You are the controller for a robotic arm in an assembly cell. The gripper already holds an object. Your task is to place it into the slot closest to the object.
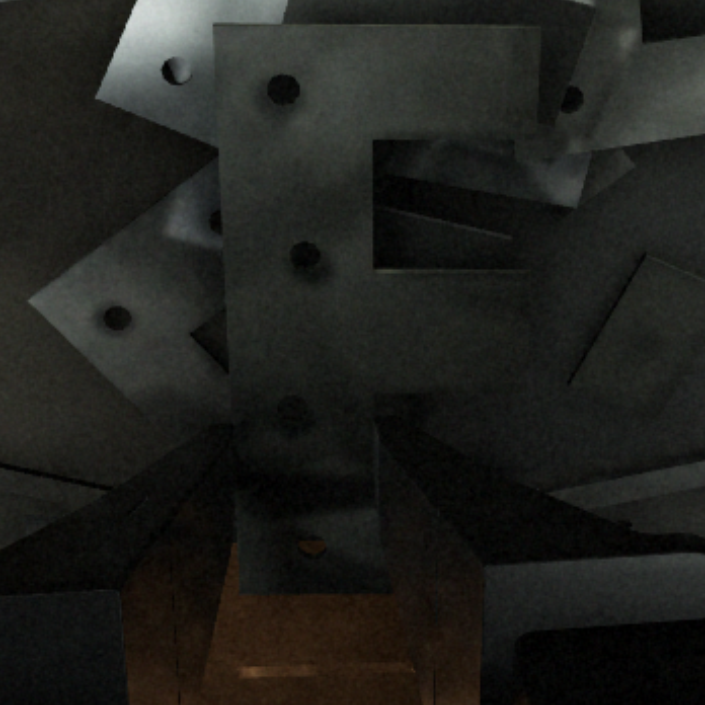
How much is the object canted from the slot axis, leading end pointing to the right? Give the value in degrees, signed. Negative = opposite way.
1

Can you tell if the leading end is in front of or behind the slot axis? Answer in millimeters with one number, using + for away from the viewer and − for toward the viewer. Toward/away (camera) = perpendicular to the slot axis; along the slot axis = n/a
5.5

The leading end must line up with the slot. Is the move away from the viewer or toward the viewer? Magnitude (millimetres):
Toward, 5.5 mm

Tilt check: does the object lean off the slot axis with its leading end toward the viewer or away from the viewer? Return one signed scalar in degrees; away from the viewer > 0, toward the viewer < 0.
-1

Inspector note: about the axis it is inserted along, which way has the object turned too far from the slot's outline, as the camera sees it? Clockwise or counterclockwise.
clockwise

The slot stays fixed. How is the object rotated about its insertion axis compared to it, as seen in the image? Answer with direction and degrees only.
clockwise 3 degrees

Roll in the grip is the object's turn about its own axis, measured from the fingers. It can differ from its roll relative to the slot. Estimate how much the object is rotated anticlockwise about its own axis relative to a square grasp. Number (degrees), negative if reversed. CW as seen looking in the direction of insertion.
-6

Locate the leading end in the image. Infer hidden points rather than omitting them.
(379, 591)

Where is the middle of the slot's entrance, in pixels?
(380, 667)

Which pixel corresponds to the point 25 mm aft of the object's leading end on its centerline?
(378, 469)

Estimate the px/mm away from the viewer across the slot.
4.5

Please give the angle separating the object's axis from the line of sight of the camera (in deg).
49 degrees

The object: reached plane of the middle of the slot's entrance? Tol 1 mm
No

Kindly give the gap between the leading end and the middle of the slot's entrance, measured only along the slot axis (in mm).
11.5 mm

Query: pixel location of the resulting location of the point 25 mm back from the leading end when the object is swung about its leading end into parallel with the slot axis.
(381, 471)

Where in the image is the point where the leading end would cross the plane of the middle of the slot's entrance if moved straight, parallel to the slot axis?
(378, 643)
